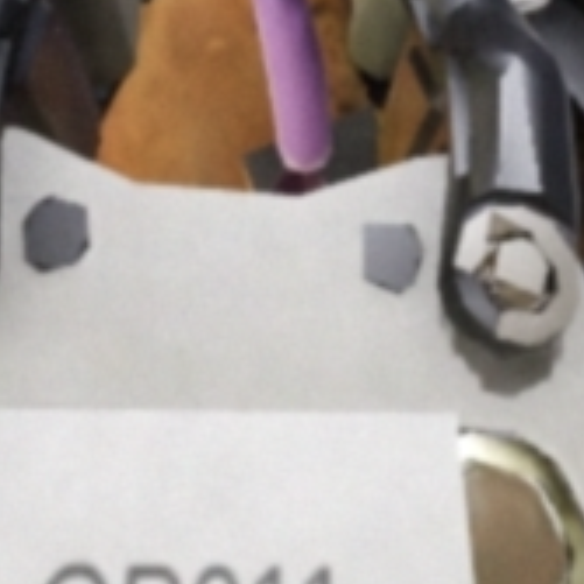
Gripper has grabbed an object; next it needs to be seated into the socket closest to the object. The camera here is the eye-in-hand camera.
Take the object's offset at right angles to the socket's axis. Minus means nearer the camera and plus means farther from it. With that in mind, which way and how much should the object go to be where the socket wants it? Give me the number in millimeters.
-4.1 mm
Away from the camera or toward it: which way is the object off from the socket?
away
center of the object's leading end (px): (305, 148)
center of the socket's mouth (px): (300, 193)
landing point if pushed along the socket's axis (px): (308, 176)
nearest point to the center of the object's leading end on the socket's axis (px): (296, 165)
